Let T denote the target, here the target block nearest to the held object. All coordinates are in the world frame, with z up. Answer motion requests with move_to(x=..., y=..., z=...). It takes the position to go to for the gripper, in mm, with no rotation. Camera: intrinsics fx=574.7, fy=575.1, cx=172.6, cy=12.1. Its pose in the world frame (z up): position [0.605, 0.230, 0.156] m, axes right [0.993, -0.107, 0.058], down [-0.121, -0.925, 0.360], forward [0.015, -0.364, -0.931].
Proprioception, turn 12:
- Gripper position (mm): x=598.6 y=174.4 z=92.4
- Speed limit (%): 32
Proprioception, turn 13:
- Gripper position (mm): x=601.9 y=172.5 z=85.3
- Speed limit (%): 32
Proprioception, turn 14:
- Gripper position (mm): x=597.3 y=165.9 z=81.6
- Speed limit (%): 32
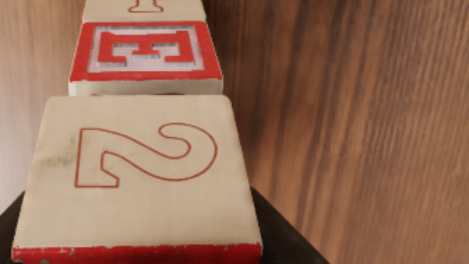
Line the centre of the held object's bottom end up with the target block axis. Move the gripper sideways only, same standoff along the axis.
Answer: move_to(x=598.2, y=161.2, z=81.6)
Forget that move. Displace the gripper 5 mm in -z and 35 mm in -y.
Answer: move_to(x=597.3, y=130.9, z=76.6)
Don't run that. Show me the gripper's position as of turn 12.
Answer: x=598.6 y=174.4 z=92.4
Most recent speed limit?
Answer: 32%
